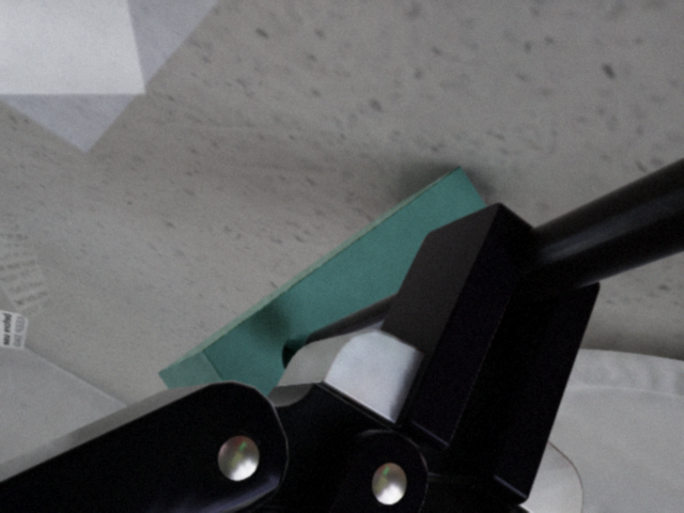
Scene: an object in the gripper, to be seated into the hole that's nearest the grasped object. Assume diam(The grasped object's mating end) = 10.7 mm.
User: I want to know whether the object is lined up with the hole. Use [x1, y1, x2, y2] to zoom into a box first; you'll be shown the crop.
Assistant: [250, 300, 370, 420]
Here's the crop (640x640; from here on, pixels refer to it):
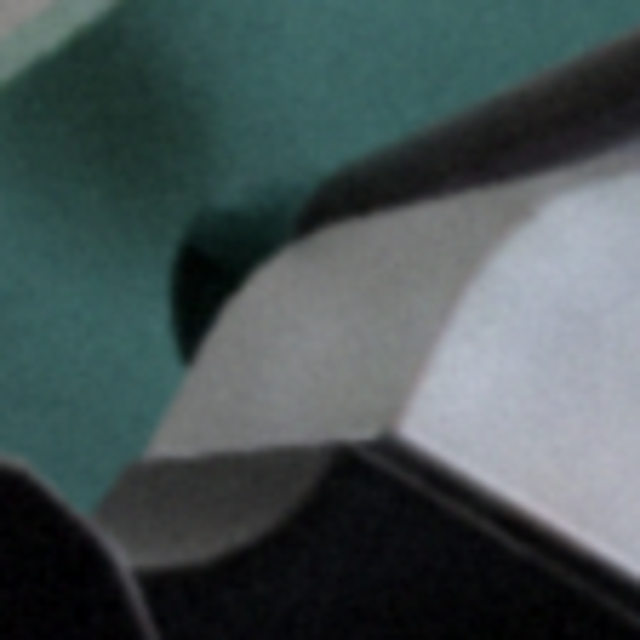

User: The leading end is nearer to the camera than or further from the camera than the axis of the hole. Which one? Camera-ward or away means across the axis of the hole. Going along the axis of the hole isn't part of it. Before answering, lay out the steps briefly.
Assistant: Leading end at [377, 284], hole at [301, 308]
Gap along the axis ≈ 11.1 mm
Pushed straight in, it lands at [260, 325]
Its miss has a component of 44.5 px nearer to the camera
Scale that way ≈ 19.07 px/mm
Offset = 44.5 / 19.07 = 2.3 mm
=> Nearer

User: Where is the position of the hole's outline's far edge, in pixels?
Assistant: [419, 266]

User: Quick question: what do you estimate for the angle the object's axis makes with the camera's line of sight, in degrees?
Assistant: 30°
